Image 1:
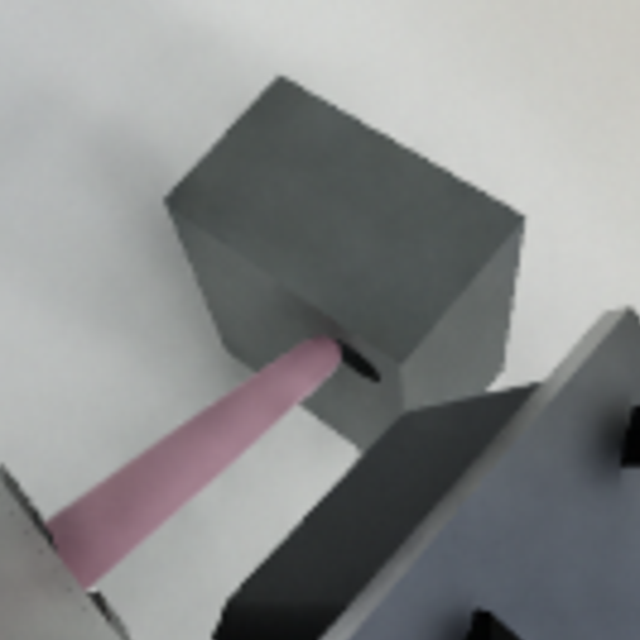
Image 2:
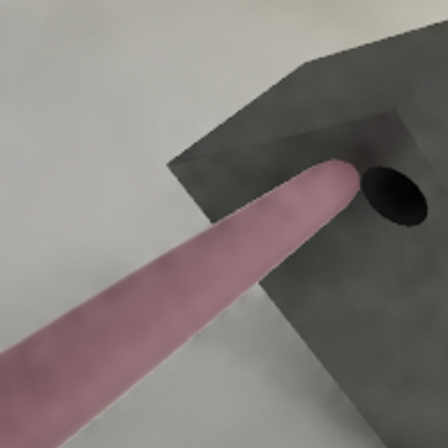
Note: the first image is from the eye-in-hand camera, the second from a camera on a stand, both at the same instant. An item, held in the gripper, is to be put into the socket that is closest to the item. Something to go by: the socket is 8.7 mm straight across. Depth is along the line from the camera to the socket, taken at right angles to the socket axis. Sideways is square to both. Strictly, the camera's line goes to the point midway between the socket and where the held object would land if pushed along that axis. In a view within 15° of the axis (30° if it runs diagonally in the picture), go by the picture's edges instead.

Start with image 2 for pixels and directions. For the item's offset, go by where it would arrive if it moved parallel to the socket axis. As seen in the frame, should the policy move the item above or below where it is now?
Below

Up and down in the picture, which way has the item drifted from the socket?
Up

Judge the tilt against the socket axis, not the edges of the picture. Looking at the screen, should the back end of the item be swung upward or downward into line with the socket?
downward

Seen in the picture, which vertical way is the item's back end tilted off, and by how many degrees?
Up, 7°

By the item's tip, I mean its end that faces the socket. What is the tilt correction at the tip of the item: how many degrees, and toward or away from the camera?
8° away from the camera
